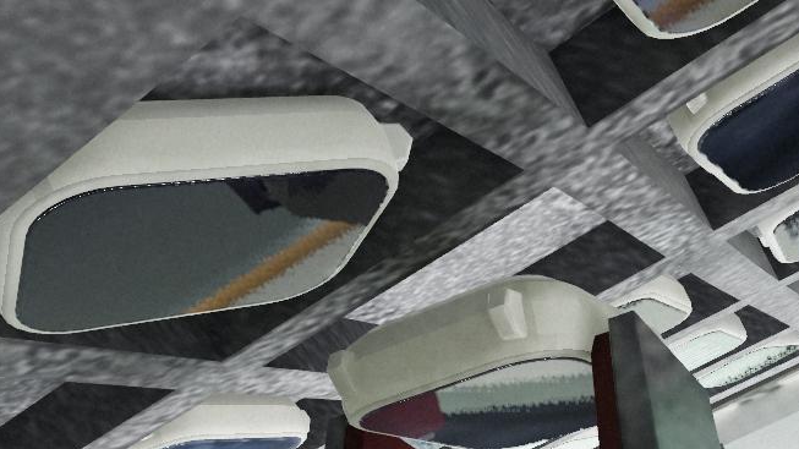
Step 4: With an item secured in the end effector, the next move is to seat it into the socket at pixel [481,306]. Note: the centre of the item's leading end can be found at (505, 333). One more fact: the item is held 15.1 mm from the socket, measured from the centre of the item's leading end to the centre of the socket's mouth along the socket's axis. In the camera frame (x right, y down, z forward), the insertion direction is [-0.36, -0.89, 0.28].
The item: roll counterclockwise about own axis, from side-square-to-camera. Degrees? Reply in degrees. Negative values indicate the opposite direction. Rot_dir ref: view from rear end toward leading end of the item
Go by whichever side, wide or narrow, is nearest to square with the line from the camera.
27
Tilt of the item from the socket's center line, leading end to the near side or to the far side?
far side
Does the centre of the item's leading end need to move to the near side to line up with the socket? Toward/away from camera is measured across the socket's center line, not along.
no
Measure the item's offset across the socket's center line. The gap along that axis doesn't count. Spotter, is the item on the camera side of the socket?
Yes
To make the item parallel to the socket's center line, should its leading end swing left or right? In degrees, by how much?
12° left
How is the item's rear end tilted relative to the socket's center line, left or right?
left
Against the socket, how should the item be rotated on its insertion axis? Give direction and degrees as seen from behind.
Clockwise 2°
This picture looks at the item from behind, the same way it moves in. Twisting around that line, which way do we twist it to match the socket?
Clockwise.
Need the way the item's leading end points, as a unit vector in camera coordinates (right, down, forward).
[-0.16, -0.94, 0.31]
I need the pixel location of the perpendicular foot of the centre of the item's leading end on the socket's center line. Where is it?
(512, 380)
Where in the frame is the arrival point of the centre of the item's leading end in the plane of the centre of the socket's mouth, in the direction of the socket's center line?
(469, 246)
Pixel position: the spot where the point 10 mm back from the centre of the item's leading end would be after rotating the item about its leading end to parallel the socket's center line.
(531, 393)
